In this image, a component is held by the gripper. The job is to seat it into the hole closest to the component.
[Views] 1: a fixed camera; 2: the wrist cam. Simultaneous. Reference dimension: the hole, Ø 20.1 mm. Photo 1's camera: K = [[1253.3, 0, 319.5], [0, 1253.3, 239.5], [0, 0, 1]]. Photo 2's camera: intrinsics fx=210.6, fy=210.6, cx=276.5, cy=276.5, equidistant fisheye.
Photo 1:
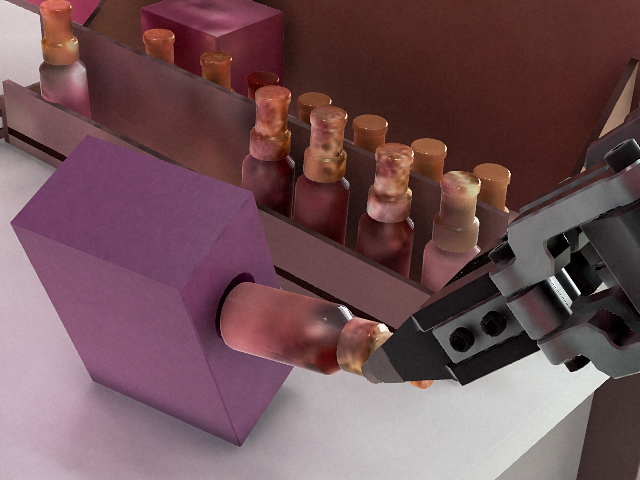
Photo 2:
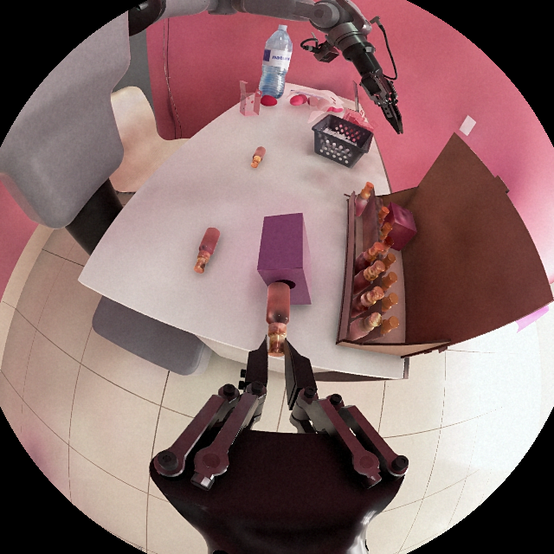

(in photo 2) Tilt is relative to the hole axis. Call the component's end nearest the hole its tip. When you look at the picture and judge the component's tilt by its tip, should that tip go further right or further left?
The tip should go further right.

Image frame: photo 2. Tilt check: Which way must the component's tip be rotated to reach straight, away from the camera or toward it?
The tip must be rotated 8° toward the camera.

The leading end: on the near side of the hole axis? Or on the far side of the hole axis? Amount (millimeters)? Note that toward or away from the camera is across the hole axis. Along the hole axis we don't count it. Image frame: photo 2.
Near side, 2 mm
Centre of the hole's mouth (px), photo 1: (235, 306)
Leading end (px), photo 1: (236, 314)
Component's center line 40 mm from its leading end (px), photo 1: (364, 347)
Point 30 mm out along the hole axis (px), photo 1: (328, 343)
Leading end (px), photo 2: (278, 287)
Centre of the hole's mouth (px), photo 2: (284, 284)
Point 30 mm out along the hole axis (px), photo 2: (282, 317)
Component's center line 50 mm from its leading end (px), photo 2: (276, 343)
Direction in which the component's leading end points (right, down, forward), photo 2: [0.04, -0.82, 0.57]
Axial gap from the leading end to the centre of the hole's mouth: 4 mm
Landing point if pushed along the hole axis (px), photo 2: (279, 283)
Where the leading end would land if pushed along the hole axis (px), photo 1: (225, 309)
